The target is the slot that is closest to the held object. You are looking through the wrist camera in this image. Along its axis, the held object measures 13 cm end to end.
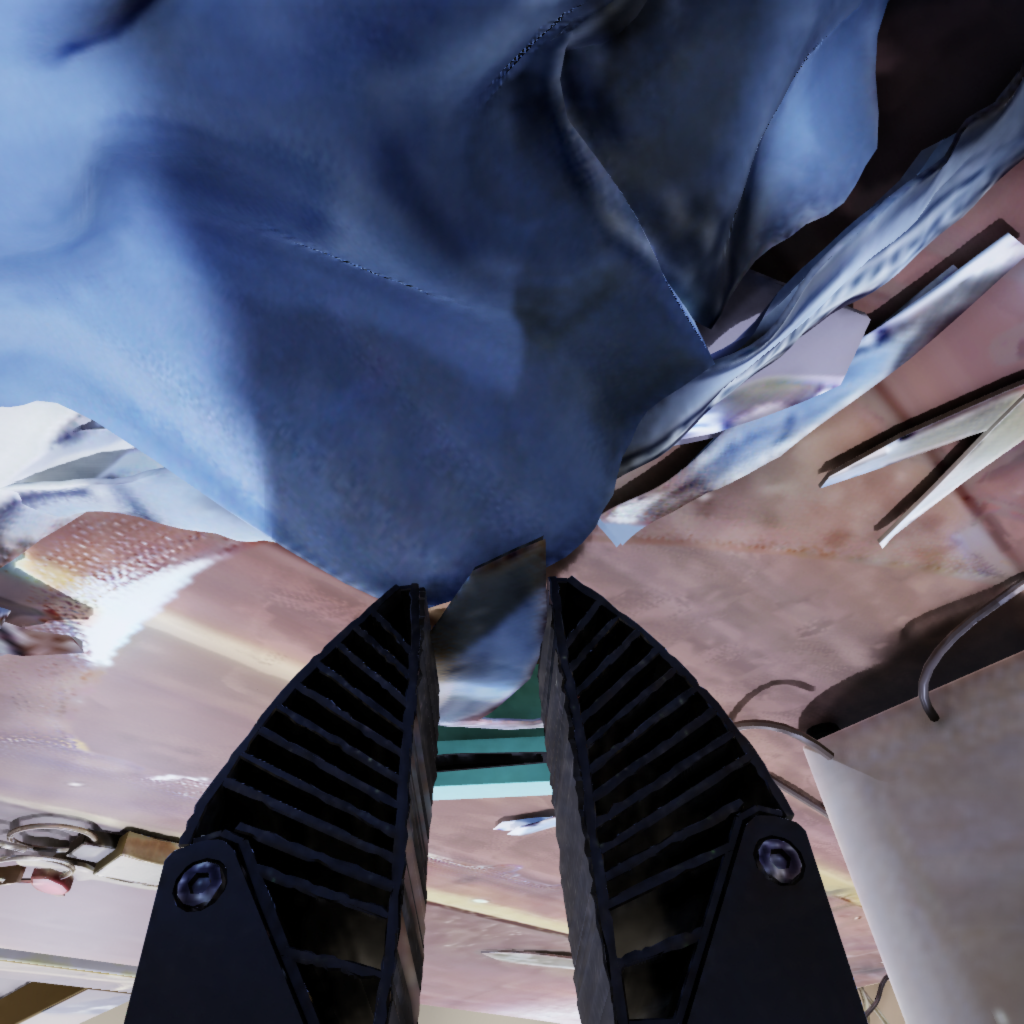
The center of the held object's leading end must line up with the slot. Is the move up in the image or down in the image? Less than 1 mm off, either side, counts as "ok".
down

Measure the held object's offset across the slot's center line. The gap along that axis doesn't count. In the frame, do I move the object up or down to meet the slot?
down
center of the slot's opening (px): (469, 760)
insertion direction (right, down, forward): [0.03, 0.47, 0.88]

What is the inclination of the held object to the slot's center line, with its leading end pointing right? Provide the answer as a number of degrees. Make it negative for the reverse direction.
-1

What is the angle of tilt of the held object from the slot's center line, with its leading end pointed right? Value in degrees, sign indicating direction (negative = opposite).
-1
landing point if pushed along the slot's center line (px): (518, 728)
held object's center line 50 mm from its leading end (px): (518, 688)
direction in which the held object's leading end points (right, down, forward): [0.01, 0.44, 0.90]
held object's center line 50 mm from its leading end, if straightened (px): (514, 682)
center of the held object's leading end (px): (518, 727)

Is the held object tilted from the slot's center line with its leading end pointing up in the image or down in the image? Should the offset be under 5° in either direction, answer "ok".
ok

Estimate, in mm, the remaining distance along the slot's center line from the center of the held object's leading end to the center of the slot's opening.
Hard to tell when looking along the axis: about 0 to 20 mm. A look from the side would help.
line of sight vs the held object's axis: 10°
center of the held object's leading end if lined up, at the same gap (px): (468, 759)

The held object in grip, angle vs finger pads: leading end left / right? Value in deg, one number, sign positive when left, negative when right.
-2
